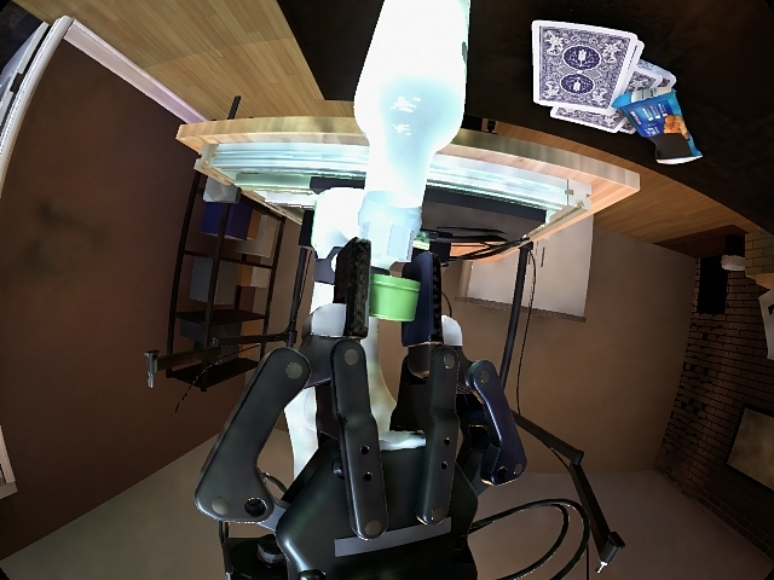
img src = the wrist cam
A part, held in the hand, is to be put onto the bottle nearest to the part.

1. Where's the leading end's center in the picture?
[387, 277]

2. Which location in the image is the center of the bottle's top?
[383, 257]

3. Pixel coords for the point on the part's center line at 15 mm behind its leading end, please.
[381, 313]

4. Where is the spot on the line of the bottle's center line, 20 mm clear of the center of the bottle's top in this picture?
[374, 306]

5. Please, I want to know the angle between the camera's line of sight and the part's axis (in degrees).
88°

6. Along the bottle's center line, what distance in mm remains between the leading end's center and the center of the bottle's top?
7.4 mm

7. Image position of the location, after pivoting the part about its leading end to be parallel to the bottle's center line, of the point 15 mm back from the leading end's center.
[381, 313]

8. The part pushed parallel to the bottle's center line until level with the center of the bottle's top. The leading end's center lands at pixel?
[390, 259]
